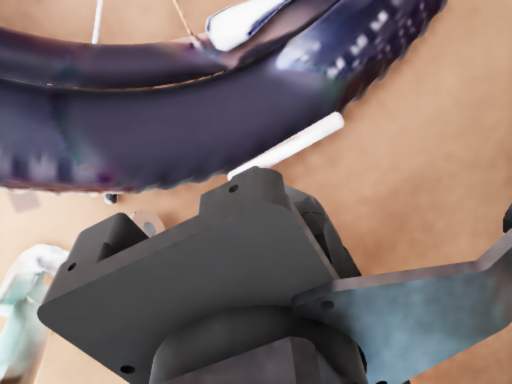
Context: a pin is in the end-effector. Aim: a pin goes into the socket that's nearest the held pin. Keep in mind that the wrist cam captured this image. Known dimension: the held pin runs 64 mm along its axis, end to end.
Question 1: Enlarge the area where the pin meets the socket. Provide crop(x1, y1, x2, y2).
crop(90, 120, 320, 350)
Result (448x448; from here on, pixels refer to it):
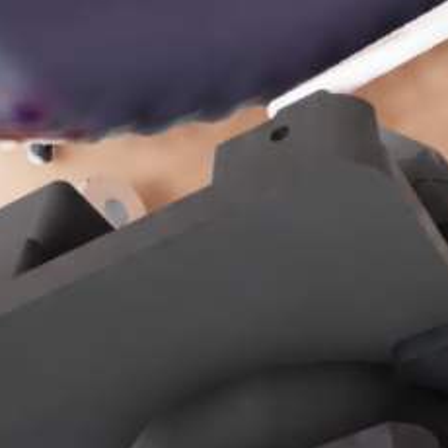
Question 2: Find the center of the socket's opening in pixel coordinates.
(116, 212)
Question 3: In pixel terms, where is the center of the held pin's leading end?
(275, 116)
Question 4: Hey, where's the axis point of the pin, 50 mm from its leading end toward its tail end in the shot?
(436, 26)
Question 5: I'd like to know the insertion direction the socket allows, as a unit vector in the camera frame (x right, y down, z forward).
[-0.78, 0.44, 0.44]
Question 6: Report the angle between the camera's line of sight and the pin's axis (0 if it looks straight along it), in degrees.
59°
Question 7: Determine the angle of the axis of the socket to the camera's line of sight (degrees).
48°
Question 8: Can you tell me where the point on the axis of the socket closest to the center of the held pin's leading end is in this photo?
(279, 113)
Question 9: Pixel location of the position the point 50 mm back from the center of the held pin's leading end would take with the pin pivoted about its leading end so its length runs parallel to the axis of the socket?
(436, 19)
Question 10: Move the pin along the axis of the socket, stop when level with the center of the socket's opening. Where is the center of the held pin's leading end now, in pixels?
(110, 215)
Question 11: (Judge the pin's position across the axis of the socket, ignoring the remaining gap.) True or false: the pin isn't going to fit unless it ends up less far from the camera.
False
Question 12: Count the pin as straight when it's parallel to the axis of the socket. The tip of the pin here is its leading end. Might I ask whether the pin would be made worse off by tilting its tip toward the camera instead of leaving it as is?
No
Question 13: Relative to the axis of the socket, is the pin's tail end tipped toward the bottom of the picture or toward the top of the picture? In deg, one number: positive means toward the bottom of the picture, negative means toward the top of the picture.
2
